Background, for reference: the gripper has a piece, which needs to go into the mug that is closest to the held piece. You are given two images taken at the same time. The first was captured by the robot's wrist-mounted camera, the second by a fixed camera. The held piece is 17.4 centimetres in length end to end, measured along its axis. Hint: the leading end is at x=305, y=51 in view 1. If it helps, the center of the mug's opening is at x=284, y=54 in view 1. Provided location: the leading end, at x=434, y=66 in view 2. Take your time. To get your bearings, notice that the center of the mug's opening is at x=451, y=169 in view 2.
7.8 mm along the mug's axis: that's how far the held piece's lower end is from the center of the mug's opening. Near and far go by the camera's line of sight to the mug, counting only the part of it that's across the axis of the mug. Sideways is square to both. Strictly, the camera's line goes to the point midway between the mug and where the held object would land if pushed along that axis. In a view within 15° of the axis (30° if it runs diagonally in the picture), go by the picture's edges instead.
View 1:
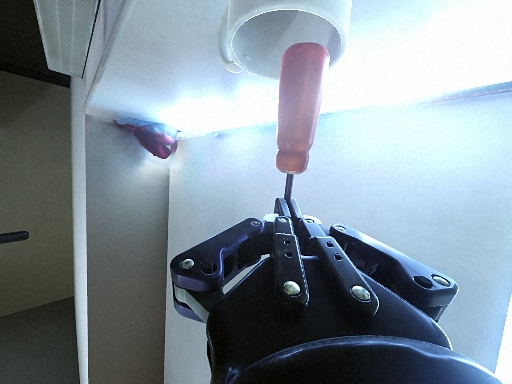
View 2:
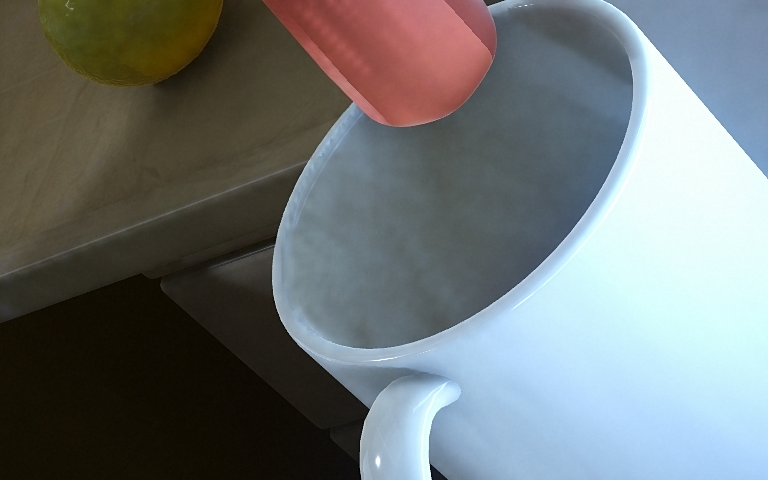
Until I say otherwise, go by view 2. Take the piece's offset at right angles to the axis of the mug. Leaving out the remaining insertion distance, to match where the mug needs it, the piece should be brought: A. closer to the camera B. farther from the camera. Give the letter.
A
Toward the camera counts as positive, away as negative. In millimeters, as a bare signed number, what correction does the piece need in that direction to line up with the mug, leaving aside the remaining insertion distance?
19.4
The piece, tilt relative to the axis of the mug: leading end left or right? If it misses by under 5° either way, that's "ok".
ok
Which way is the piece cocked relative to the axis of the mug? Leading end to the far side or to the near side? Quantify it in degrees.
Far side, 9°
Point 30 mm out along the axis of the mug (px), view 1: x=281, y=93
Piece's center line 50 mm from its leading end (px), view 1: x=296, y=125
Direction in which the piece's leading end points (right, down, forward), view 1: [0.08, -0.96, -0.25]
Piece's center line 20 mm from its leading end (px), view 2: x=381, y=10
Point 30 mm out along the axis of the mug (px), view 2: x=359, y=75
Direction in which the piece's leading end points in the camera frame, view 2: [0.53, 0.50, 0.69]
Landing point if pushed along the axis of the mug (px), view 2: x=456, y=90
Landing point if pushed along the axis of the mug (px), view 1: x=307, y=39
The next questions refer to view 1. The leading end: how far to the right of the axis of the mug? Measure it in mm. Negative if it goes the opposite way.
15.7
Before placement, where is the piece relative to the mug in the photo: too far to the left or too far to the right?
It's too far to the right.
